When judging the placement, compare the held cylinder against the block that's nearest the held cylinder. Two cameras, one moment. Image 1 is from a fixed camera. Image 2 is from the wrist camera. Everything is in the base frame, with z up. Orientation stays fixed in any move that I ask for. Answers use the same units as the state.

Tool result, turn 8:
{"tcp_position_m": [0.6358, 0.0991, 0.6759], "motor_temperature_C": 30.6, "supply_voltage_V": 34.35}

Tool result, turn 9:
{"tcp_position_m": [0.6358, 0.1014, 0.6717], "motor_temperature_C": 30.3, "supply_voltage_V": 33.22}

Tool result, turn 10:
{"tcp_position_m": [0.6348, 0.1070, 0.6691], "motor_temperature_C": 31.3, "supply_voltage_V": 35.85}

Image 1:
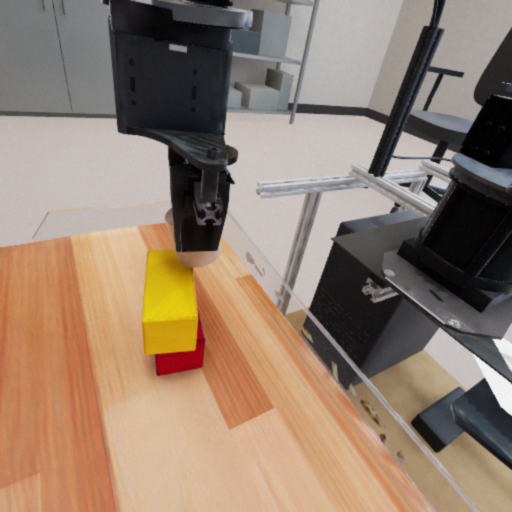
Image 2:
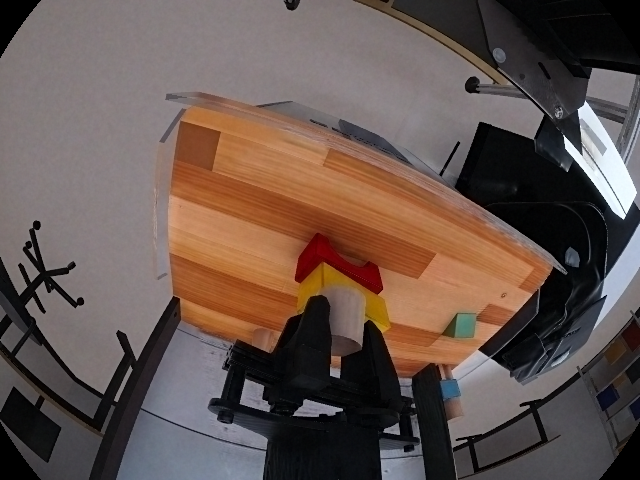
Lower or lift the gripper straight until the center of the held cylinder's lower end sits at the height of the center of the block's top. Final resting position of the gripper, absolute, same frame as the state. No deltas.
[0.6348, 0.1070, 0.6648]

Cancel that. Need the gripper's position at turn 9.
[0.6358, 0.1014, 0.6717]
